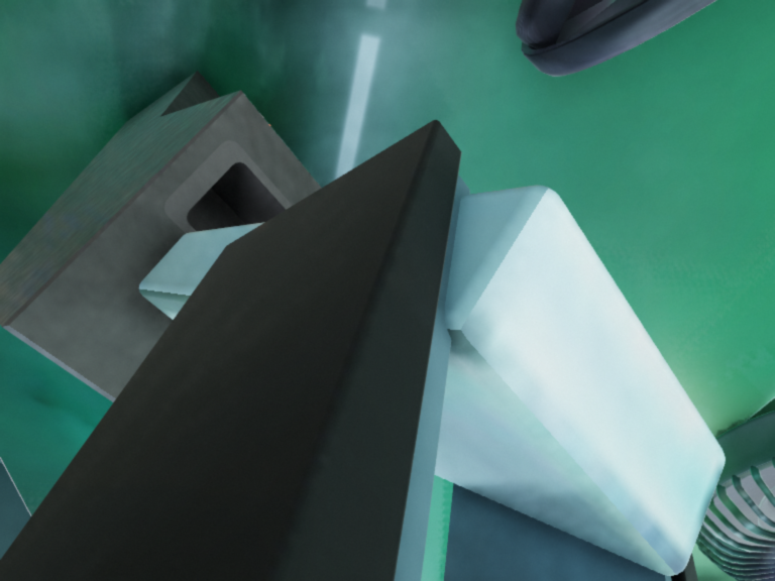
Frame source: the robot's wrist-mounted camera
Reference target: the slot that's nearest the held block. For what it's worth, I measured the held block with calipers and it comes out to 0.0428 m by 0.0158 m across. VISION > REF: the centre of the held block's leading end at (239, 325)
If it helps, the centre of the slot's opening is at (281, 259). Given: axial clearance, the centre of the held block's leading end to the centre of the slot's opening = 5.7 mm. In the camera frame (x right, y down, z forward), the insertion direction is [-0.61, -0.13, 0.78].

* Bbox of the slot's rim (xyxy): [182, 157, 360, 347]
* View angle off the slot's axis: 28°
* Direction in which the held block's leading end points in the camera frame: [-0.59, -0.04, 0.80]
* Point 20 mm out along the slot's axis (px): (326, 267)
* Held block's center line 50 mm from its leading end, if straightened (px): (380, 386)
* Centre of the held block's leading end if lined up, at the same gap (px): (293, 261)
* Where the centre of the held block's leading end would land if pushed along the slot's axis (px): (228, 321)
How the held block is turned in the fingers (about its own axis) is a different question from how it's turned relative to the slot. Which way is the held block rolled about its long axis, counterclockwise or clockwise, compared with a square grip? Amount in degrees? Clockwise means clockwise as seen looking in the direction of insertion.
0°
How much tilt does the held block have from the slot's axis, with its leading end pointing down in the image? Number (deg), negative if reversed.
5
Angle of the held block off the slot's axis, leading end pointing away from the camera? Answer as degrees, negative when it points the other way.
3
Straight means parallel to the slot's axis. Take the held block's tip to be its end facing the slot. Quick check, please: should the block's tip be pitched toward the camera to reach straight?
Yes
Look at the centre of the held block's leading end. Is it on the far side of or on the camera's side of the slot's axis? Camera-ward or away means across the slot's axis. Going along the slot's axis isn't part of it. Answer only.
Camera's side
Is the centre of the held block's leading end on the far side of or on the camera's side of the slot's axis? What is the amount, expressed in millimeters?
Camera's side, 8 mm
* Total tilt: 6°
